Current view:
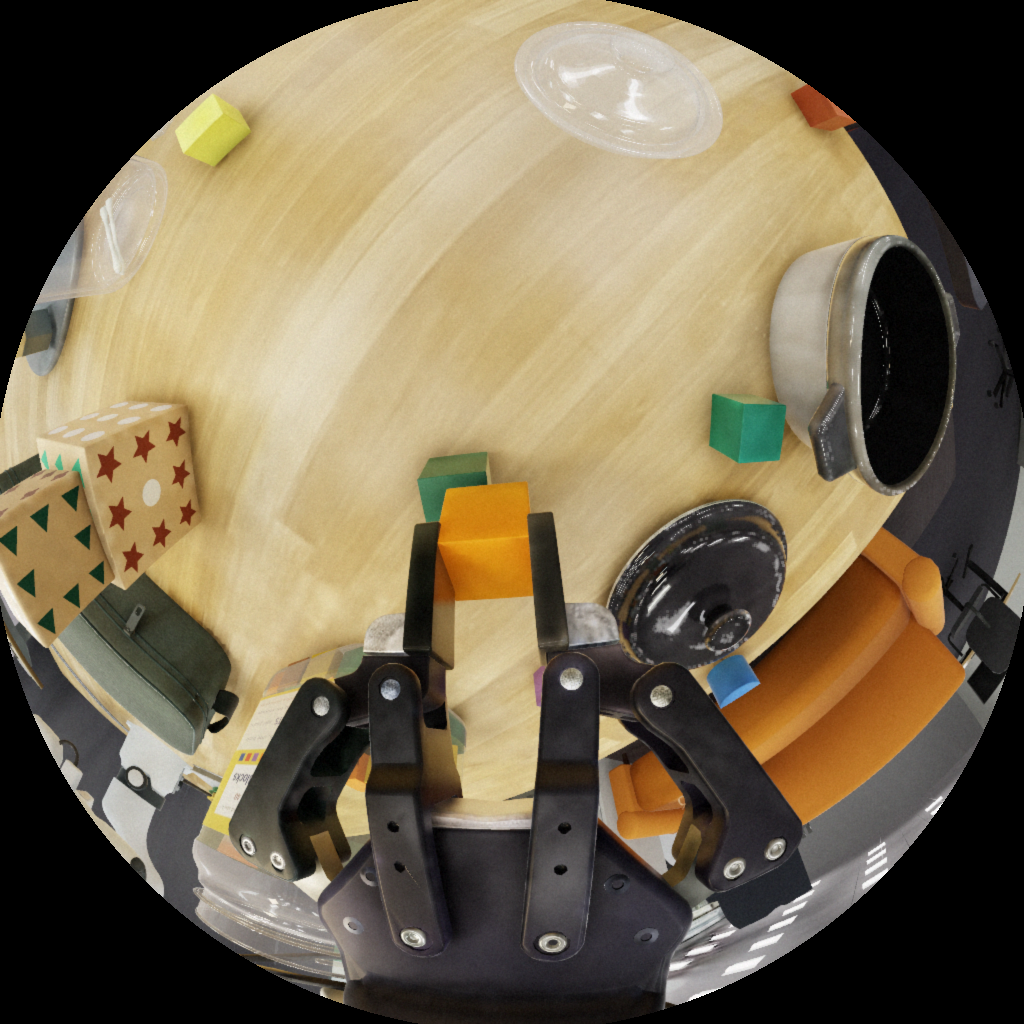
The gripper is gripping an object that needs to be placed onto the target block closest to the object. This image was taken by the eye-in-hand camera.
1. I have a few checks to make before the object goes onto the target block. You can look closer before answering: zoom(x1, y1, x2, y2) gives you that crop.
zoom(380, 400, 610, 630)
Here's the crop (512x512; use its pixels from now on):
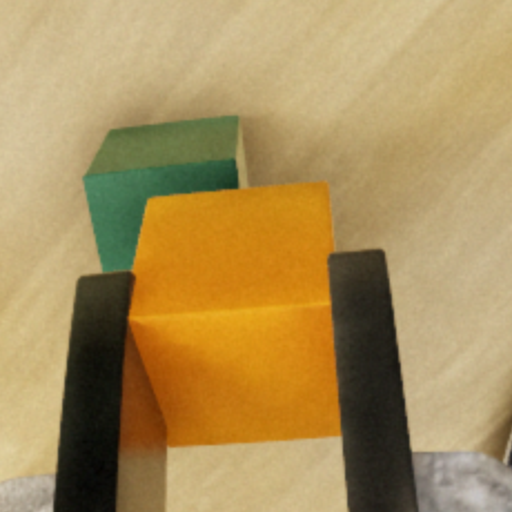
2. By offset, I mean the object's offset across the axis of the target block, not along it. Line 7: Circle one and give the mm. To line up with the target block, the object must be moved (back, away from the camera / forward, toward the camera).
Back, away from the camera, 4 mm
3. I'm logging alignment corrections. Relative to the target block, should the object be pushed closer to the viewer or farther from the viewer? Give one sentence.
It should be pushed farther from the viewer.
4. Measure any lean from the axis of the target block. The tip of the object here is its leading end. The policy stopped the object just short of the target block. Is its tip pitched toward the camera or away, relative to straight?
Its tip is pitched toward the camera.
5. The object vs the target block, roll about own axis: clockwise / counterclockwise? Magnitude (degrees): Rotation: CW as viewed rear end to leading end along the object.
Counterclockwise, 1 degree
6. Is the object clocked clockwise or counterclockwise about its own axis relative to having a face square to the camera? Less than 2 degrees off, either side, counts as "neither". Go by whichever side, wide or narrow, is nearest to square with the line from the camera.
Counterclockwise
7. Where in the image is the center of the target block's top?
(169, 239)
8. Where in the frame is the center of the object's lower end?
(249, 257)
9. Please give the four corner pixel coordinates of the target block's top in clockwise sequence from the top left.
(80, 176), (236, 158), (254, 298), (109, 311)
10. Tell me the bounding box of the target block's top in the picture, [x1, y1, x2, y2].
[80, 158, 254, 311]
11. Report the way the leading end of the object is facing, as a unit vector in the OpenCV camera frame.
[-0.01, -0.64, 0.77]
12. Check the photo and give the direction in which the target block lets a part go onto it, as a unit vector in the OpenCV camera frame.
[-0.04, -0.44, 0.89]
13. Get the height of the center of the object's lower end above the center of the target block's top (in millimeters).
11 mm
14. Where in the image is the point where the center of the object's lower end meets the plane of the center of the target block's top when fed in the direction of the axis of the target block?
(249, 226)
